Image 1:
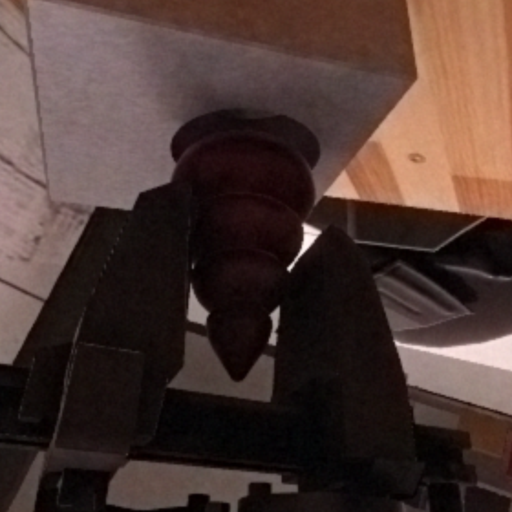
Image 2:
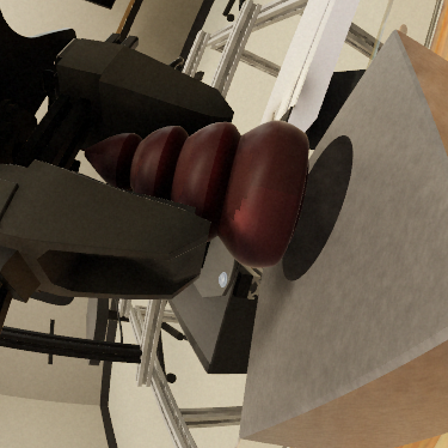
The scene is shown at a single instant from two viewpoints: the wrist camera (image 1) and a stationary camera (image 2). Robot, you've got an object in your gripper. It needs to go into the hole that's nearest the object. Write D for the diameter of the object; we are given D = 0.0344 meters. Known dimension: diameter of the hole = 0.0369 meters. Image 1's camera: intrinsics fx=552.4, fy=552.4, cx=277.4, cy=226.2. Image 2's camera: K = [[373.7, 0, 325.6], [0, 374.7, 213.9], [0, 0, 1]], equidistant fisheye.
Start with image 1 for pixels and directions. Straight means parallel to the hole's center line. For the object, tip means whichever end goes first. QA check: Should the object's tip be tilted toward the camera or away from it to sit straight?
The tip should be tilted 9° toward the camera.
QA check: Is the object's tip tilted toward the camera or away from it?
The tip is tilted 9° away from the camera.
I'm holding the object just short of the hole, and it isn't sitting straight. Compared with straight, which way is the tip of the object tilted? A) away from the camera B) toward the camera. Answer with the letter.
A
